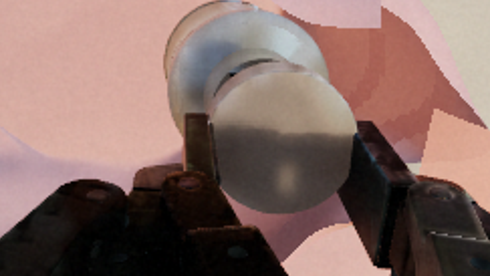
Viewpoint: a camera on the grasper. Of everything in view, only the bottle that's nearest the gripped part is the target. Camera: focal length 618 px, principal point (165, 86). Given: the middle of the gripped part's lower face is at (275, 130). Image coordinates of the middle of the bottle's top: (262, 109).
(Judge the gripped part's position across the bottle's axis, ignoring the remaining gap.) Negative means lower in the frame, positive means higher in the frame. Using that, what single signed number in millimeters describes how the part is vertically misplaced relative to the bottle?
-2 mm
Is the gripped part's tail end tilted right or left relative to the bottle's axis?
left
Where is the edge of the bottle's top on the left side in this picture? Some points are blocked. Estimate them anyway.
(211, 109)
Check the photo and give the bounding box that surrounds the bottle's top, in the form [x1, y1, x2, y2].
[212, 59, 313, 157]
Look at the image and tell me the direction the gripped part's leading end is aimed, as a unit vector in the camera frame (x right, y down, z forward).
[0.05, -0.22, 0.97]
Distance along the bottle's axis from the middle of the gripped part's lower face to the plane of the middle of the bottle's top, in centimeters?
1.6 cm
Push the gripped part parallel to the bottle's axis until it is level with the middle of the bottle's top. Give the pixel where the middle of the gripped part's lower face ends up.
(264, 117)
